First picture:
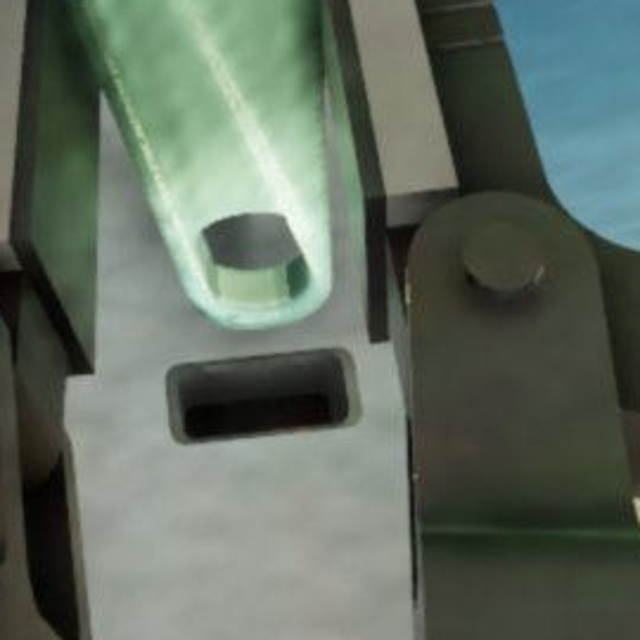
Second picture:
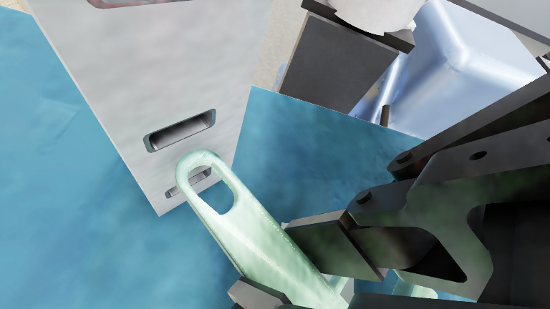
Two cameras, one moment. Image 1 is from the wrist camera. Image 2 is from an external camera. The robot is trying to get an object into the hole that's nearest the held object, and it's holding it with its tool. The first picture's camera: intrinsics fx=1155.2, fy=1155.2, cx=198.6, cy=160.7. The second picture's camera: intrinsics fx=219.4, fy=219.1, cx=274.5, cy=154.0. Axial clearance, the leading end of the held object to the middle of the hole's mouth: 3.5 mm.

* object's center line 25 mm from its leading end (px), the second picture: (226, 207)
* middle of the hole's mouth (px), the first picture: (262, 395)
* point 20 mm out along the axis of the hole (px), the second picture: (216, 174)
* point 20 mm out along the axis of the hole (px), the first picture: (267, 355)
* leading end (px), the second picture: (187, 154)

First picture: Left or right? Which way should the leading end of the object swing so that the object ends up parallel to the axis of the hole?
left

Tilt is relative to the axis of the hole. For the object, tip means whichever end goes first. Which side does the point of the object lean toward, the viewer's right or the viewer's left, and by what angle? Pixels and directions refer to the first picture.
The viewer's right, 7°
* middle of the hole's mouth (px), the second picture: (183, 130)
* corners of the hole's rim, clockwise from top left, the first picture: (175, 369), (340, 351), (351, 421), (182, 440)
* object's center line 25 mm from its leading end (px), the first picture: (244, 202)
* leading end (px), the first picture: (262, 309)

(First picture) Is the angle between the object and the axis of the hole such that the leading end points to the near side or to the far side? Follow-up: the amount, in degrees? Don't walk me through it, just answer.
12° to the near side

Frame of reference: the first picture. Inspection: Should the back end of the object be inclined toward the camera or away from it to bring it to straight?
The back end should be inclined 12° toward the camera.

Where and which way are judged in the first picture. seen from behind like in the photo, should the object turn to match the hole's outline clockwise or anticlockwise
anticlockwise

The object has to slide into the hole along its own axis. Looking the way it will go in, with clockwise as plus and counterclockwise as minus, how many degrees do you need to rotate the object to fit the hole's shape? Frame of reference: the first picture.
-2°
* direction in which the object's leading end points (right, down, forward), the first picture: [0.13, 0.60, 0.79]

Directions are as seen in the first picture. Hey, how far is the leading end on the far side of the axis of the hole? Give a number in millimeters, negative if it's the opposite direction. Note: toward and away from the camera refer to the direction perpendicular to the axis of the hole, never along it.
11

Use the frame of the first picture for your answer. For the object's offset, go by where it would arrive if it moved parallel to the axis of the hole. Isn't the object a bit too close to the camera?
No
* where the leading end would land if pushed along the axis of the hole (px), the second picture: (182, 147)
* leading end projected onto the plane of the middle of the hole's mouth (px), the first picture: (261, 316)
